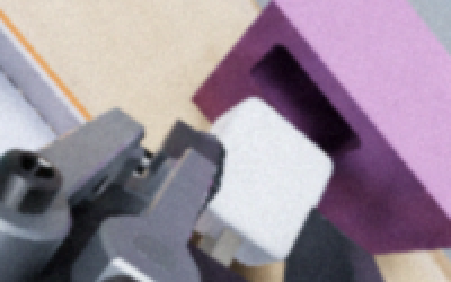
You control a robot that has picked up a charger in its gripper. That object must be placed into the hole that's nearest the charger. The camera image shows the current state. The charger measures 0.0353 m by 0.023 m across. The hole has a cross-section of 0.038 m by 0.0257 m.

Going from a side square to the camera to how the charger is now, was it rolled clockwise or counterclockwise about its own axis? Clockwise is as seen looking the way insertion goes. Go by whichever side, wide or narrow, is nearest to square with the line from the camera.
clockwise
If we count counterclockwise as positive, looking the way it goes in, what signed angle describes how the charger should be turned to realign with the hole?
5°
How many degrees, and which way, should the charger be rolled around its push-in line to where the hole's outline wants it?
5° counterclockwise.
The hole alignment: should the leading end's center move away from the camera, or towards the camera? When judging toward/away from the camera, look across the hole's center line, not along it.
towards
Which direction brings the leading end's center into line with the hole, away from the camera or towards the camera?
towards
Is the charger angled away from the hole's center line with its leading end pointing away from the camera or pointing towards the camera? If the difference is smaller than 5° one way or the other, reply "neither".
away
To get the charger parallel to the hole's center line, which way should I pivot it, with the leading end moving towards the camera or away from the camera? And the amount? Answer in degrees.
6° towards
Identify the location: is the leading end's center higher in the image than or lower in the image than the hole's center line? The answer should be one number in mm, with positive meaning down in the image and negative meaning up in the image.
+2
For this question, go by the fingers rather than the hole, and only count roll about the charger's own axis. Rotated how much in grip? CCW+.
-7°
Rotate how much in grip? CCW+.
+7°
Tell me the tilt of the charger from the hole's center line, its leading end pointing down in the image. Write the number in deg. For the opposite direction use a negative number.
-16
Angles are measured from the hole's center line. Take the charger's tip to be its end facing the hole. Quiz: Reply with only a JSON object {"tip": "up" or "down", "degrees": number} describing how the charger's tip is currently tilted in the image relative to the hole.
{"tip": "up", "degrees": 16}
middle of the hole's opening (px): (303, 106)
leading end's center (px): (278, 135)
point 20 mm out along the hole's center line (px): (258, 147)
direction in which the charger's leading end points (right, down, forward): [0.43, -0.77, 0.47]
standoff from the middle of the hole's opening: 7 mm
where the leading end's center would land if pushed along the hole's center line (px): (293, 122)
